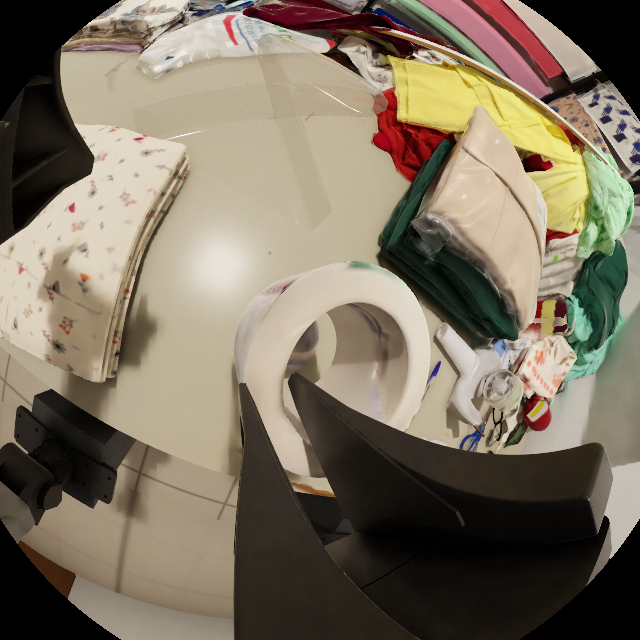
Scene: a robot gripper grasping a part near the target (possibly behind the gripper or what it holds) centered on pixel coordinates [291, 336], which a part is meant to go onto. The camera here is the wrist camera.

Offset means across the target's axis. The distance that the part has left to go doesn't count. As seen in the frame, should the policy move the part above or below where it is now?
Above

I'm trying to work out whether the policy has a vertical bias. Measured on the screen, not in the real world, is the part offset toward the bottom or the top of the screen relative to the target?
Bottom

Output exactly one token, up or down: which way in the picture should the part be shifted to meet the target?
up

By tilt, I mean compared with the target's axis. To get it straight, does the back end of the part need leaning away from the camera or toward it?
Toward the camera

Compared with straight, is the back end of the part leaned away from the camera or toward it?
Away from the camera

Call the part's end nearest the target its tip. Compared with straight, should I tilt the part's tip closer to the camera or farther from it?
Farther from the camera.

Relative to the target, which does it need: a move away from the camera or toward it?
away

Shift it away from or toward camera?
Away

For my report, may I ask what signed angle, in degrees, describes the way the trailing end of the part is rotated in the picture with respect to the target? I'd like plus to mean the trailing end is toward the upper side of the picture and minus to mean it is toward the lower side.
-7°
